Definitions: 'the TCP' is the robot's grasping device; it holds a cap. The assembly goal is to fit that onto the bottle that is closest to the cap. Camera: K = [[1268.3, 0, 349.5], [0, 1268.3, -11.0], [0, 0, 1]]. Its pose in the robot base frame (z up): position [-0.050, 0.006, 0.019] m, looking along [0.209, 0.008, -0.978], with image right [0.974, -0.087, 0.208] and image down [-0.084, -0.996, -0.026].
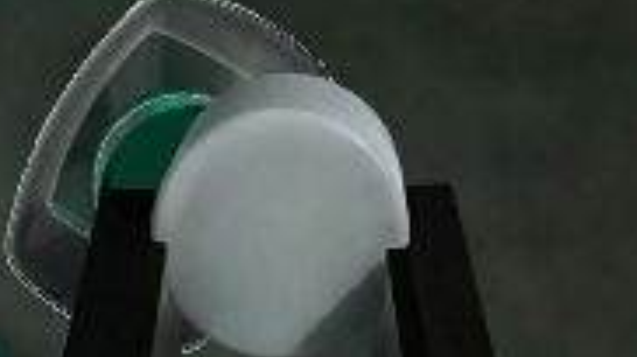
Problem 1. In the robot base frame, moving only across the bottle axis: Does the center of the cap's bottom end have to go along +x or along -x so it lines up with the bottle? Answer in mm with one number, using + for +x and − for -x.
-9.2

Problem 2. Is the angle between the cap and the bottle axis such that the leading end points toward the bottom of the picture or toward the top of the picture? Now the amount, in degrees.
8 degrees up

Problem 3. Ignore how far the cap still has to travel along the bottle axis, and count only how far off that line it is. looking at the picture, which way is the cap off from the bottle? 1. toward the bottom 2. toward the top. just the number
2

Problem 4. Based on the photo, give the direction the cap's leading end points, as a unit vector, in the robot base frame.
[0.21, 0.12, -0.97]

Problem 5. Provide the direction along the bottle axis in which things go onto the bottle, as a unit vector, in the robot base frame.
[0.00, 0.00, -1.00]

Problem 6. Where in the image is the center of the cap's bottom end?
(288, 184)

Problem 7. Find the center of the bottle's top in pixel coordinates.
(195, 201)

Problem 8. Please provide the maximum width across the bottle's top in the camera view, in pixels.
196

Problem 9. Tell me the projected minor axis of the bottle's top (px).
187

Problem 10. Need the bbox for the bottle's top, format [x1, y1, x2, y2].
[98, 105, 289, 296]

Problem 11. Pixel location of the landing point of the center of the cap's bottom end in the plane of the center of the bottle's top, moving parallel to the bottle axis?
(280, 178)
